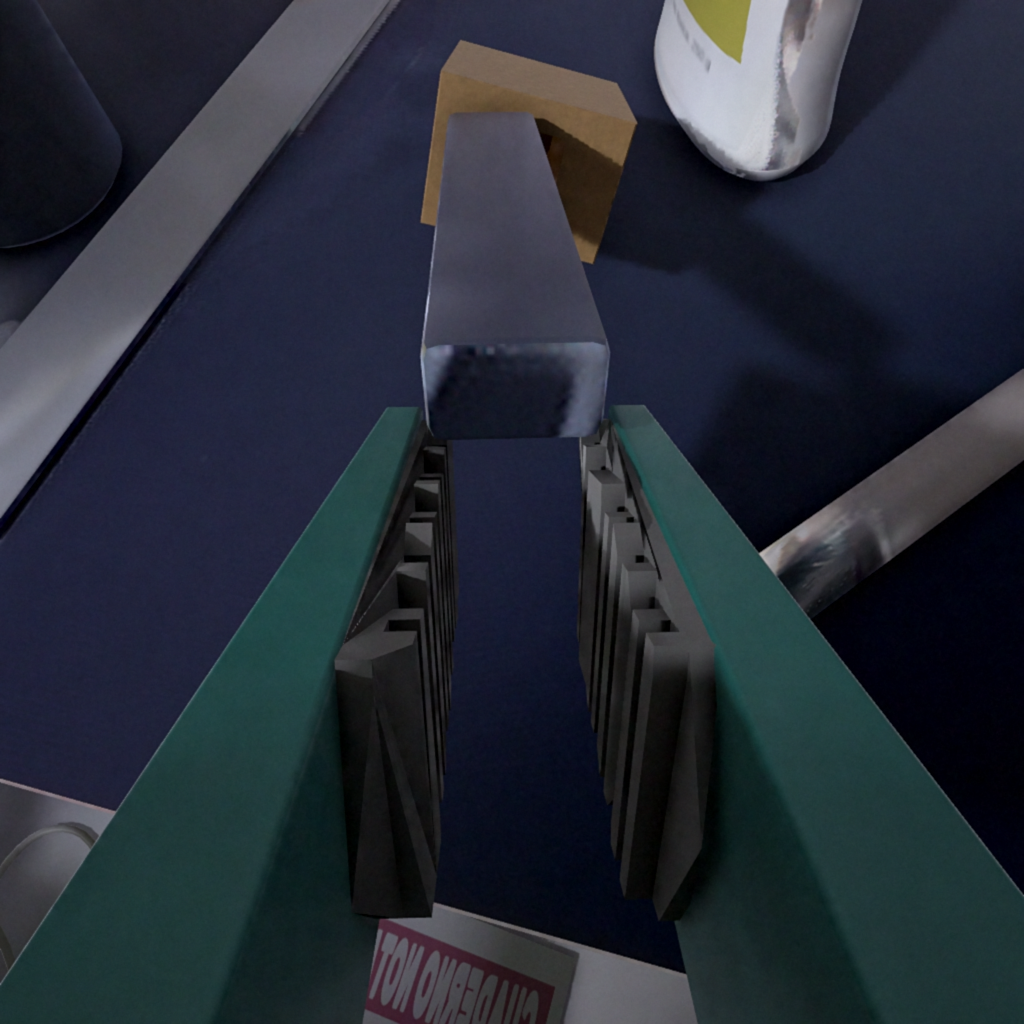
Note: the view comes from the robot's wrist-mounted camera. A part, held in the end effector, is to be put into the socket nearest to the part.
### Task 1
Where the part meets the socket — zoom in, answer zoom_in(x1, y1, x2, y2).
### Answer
zoom_in(320, 10, 600, 290)
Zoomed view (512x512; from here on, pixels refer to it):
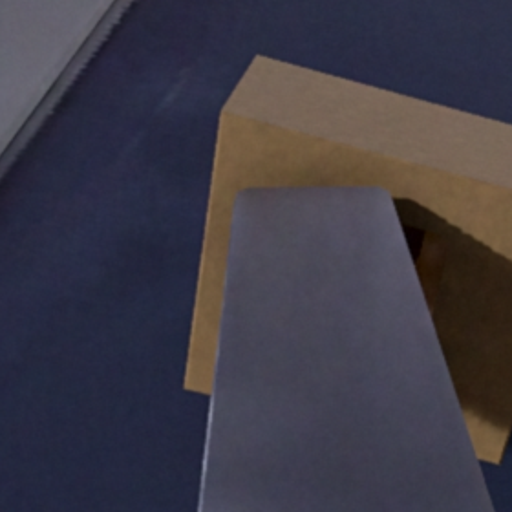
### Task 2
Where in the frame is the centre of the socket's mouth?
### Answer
(352,278)
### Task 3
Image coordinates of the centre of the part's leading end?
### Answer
(313,240)
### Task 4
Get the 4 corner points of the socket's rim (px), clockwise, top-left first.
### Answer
(278,191), (451,237), (421,358), (257,318)
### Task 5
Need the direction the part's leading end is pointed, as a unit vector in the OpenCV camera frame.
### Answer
[-0.05, -0.65, 0.76]
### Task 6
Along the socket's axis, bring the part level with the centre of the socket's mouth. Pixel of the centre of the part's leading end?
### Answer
(315,231)
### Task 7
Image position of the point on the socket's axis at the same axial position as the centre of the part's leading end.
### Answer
(351,288)
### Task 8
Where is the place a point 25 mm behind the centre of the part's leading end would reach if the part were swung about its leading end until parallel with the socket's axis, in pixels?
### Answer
(299,309)
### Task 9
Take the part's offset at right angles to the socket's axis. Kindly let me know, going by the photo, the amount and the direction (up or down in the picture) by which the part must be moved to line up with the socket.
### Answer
Down, 4.5 mm
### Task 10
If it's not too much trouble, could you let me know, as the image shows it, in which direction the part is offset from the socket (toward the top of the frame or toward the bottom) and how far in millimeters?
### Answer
Toward the top of the frame, 4.5 mm
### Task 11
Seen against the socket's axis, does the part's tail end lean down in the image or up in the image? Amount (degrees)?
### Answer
0 degrees
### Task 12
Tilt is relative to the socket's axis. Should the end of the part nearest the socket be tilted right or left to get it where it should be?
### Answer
right
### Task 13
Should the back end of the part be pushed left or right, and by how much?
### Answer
Left, 4°
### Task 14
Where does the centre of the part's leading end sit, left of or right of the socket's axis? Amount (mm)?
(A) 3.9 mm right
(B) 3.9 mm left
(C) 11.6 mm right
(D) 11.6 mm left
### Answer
B
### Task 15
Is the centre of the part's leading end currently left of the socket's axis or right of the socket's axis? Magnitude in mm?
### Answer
left, 3.9 mm
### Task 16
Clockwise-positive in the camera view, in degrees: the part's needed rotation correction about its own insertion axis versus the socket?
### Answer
13°
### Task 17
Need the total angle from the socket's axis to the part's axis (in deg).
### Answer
4 degrees
